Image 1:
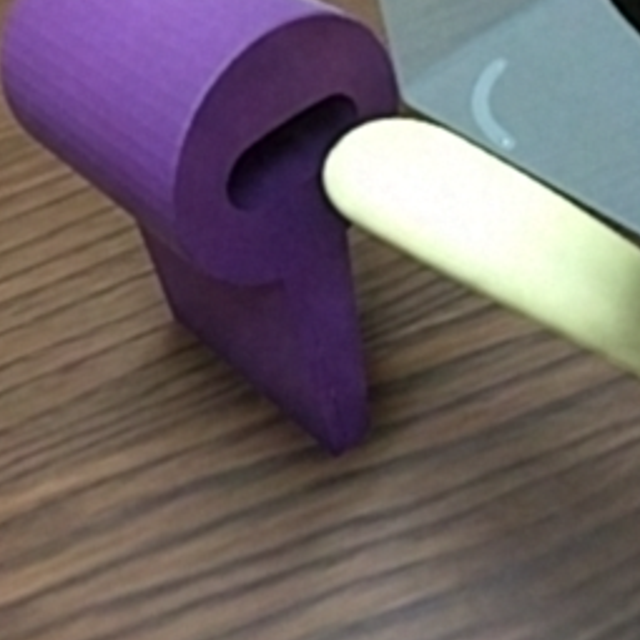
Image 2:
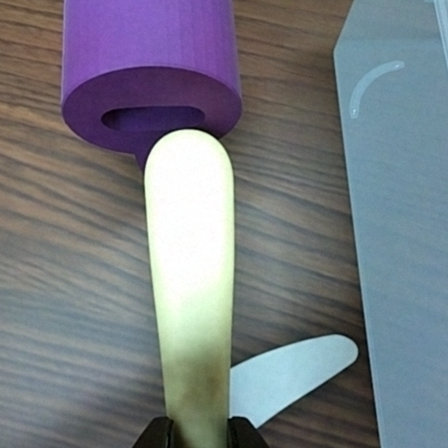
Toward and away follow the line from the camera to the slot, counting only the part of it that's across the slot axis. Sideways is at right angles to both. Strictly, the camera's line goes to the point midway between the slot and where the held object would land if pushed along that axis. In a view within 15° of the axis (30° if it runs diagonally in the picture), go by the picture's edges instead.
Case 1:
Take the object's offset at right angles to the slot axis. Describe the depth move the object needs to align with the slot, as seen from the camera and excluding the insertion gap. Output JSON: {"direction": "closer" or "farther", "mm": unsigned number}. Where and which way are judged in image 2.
{"direction": "closer", "mm": 2.9}

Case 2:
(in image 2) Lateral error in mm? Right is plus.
8.5 mm

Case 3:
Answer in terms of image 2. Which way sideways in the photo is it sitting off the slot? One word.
right
